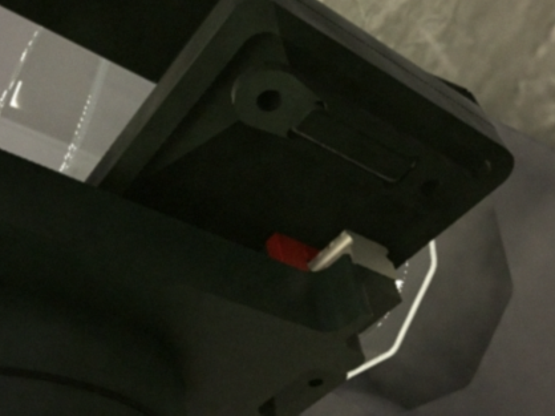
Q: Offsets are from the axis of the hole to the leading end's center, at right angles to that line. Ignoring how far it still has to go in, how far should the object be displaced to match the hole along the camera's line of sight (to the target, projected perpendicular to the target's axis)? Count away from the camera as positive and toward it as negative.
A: -0.7 mm

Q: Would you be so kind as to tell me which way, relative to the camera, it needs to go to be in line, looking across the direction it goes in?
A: Toward the camera

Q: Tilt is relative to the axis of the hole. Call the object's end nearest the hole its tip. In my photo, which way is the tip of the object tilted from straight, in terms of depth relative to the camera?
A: Toward the camera
